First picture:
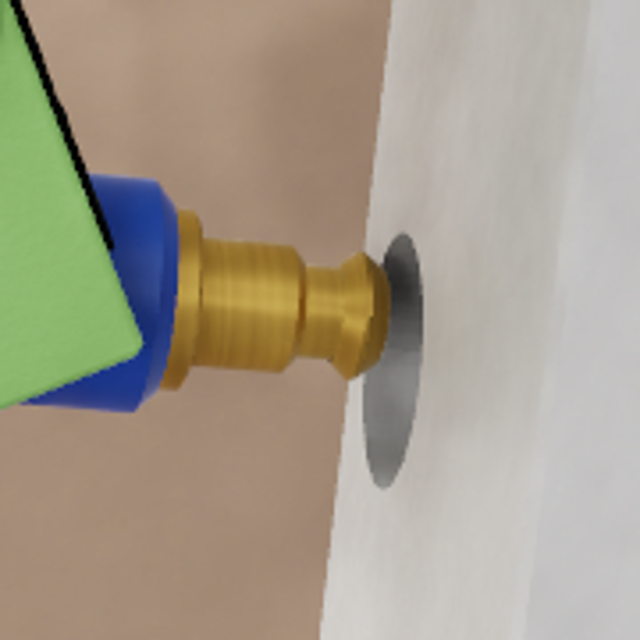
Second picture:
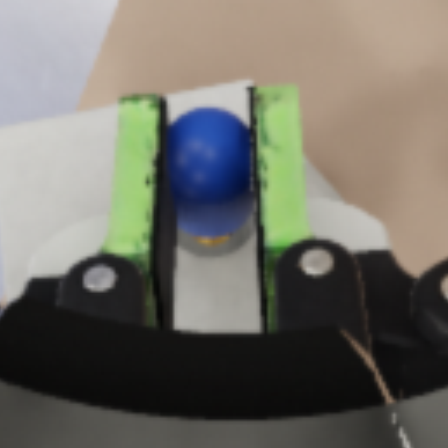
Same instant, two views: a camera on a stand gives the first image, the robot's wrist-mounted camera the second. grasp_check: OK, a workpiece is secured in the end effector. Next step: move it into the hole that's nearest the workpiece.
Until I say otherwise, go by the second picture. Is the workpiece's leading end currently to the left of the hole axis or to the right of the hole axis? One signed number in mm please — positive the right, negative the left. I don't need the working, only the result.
0.1
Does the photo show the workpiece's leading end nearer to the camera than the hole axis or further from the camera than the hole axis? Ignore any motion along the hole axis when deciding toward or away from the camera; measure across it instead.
nearer
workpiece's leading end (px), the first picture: (379, 318)
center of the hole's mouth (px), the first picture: (391, 361)
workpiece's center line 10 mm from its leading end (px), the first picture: (251, 306)
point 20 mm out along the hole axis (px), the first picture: (134, 341)
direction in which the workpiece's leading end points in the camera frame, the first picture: [0.99, 0.09, 0.08]
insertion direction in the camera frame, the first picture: [1.00, 0.08, 0.05]
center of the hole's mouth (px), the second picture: (210, 210)
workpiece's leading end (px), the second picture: (211, 223)
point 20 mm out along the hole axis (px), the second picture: (211, 172)
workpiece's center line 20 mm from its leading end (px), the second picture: (209, 188)
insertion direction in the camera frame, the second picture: [-0.03, 0.55, 0.83]
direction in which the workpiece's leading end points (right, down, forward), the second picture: [-0.01, 0.54, 0.84]
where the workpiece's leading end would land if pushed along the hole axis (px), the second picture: (211, 226)
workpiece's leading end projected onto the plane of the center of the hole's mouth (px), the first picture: (398, 319)
